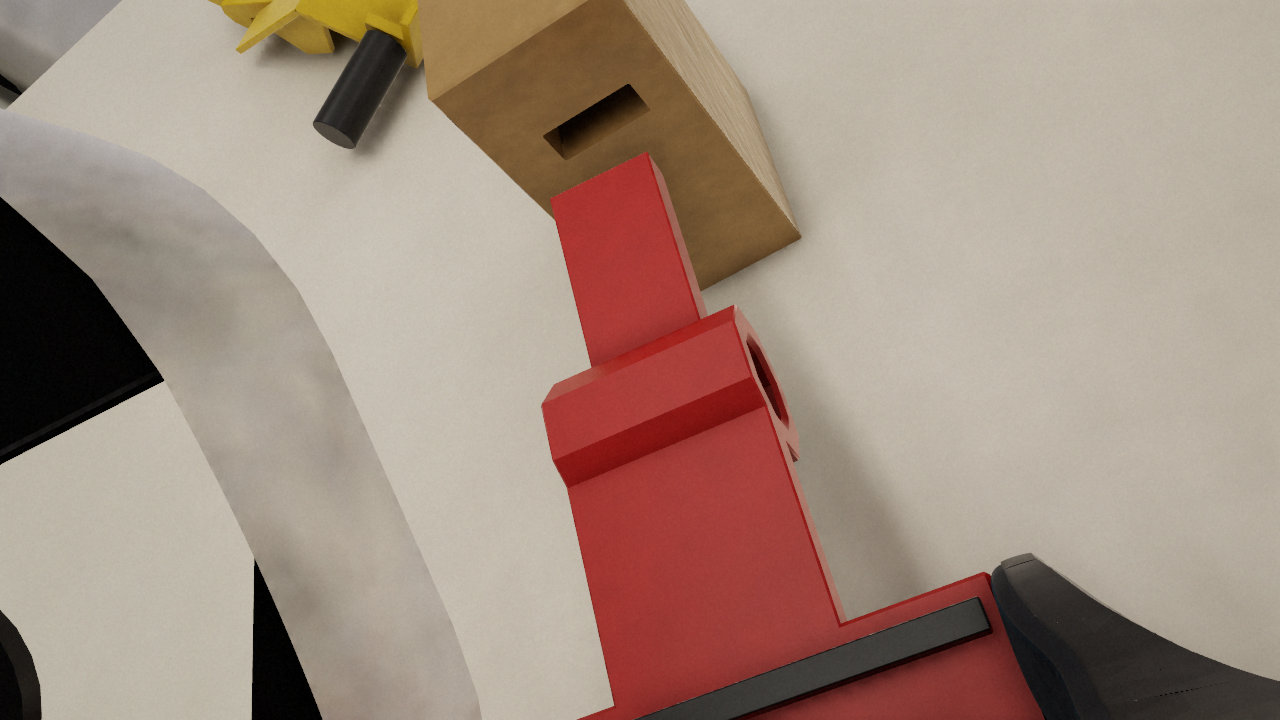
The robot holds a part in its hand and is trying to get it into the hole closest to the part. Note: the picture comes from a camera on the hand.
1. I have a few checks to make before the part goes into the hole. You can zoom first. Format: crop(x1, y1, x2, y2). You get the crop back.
crop(220, 0, 940, 720)
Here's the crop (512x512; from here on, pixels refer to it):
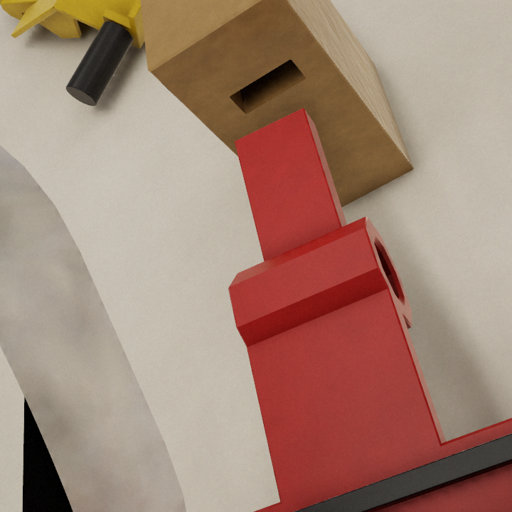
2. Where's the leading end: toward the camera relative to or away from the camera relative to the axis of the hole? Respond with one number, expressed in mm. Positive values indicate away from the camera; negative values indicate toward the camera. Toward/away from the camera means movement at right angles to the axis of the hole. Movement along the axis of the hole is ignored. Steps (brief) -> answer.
Leading end at [274, 132], hole at [267, 87]
Gap along the axis ≈ 23.5 mm
Pushed straight in, it lands at [259, 67]
Its miss has a component of 21.4 px toward the camera
Scale that way ≈ 3.08 px/mm
Offset = 21.4 / 3.08 = 6.9 mm
Answer: -6.9
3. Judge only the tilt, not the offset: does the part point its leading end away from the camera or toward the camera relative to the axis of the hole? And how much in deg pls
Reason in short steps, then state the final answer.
Leading end at [274, 132]
50 mm back along its center line: [327, 317]
If it were straight, that would be at [316, 308]
The difference has a component of 12.5 px away from the camera
At about 2.74 px/mm, that's 12.5 / 2.74 = 4.6 mm
Its rear end leans asin(4.6 / 50) = 5° that way, so its leading end points toward the camera
Answer: Toward, 5 degrees
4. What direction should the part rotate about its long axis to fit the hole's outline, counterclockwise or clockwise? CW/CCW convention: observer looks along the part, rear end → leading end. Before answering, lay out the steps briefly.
Across its leading end, its midline runs from [240, 148] to [309, 115]
Matched to the hole, that would run from [242, 150] to [307, 113]
So it's rolled about 6° clockwise
Answer: Counterclockwise
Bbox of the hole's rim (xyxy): [228, 59, 306, 114]
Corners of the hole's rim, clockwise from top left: [228, 96], [290, 59], [306, 78], [245, 114]
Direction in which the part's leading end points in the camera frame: [-0.23, -0.82, 0.53]
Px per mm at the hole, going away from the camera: 3.0
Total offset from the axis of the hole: 7.0 mm
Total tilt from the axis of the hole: 6 degrees
